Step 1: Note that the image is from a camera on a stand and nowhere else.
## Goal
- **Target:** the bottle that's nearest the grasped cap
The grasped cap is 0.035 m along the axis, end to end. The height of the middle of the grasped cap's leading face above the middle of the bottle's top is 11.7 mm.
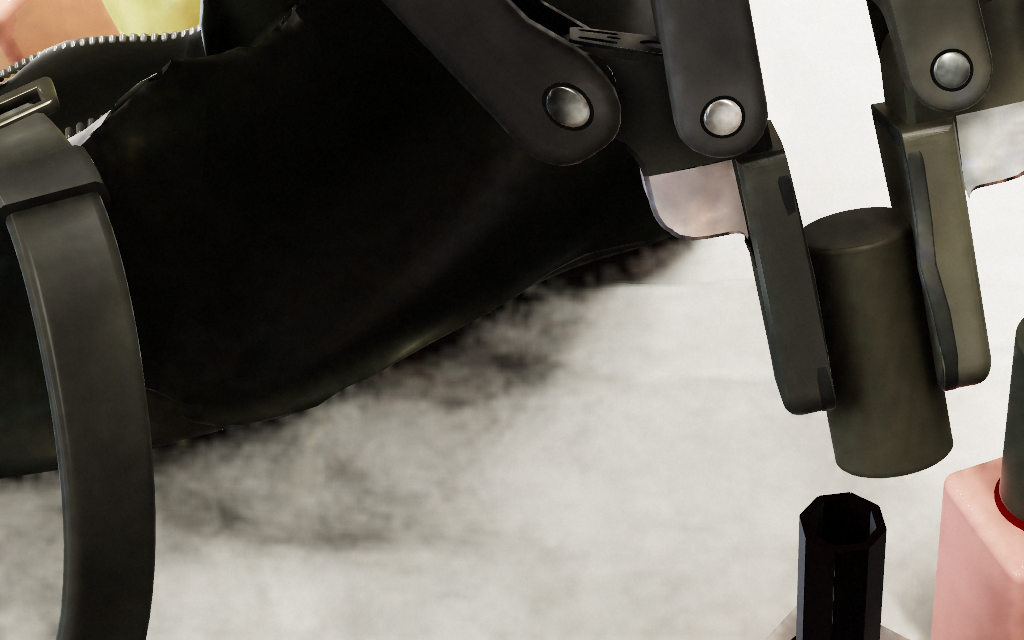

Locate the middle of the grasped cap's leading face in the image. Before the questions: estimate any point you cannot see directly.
[894, 452]

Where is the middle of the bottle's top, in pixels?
[842, 522]

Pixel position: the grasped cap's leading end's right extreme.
[953, 444]

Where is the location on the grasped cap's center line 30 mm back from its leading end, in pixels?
[859, 258]

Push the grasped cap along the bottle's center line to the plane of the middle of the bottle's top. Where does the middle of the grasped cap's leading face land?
[890, 510]

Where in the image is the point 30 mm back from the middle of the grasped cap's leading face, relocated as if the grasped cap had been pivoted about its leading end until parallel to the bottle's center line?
[904, 291]

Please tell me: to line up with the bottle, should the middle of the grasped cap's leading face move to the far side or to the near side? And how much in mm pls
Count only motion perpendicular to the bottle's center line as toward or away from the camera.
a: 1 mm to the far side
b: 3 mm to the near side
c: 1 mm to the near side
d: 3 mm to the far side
b

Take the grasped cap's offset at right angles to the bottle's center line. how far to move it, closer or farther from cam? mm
closer, 3 mm

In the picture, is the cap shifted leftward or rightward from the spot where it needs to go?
It's shifted rightward.

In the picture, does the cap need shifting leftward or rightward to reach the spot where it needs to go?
It needs shifting leftward.

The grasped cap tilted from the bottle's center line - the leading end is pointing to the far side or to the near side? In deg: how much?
Near side, 18°

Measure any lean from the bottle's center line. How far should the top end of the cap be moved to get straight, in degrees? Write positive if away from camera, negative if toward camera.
-18°

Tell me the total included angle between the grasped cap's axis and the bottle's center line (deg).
22°
